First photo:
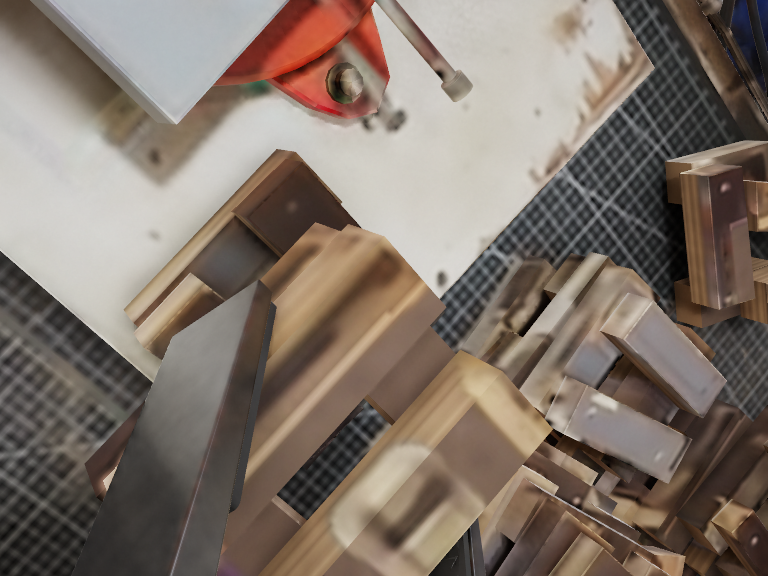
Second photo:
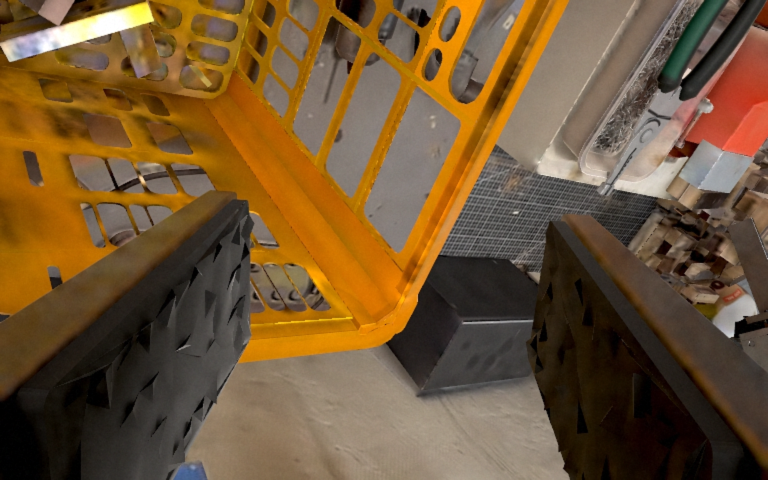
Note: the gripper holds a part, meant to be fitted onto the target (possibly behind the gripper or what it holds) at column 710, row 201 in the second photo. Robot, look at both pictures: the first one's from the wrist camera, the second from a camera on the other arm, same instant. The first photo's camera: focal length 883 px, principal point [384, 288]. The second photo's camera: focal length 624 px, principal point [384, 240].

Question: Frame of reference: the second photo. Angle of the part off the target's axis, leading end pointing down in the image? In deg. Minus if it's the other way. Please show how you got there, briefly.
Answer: Leading end at [737, 221]
30 mm back along its center line: [763, 238]
If it were straight, that would be at [763, 238]
The difference has a component of 0.2 px up in the image
At about 1.07 px/mm, that's 0.2 / 1.07 = 0.2 mm
Its tail end leans asin(0.2 / 30) = 0° that way
=> 0
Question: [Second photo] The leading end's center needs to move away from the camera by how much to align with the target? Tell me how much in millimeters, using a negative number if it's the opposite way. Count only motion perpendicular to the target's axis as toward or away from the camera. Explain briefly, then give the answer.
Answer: The second photo: leading end at [737, 221], target at [710, 201]
The first photo: leading end at [295, 423], target at [260, 380]
Let g be the gap along the axis, d the offset away from the second photo's camera, and s the offset downward in the second photo
s ≈ 1.9 mm
In the second photo it looks 31.9 mm out along the axis: 0.93 g + 0.37 d = 31.9
In the first photo it looks 12.4 mm out along the axis: 0.41 g + 0.9 d - 0.13 s = 12.4
Solving: g = 35.1 mm, d = -1.9 mm
=> +1.9
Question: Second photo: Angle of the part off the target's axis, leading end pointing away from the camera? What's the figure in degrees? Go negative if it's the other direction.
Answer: -1
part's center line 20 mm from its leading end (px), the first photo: [328, 455]
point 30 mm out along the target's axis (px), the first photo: [298, 416]
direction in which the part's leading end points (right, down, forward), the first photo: [-0.43, -0.20, 0.88]
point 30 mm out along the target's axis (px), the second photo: [735, 217]
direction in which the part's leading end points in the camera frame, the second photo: [-0.51, -0.58, 0.63]
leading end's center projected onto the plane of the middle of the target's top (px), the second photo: [709, 202]
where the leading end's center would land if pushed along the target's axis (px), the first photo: [251, 380]
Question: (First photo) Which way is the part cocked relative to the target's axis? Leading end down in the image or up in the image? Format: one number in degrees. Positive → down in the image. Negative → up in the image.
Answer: -1
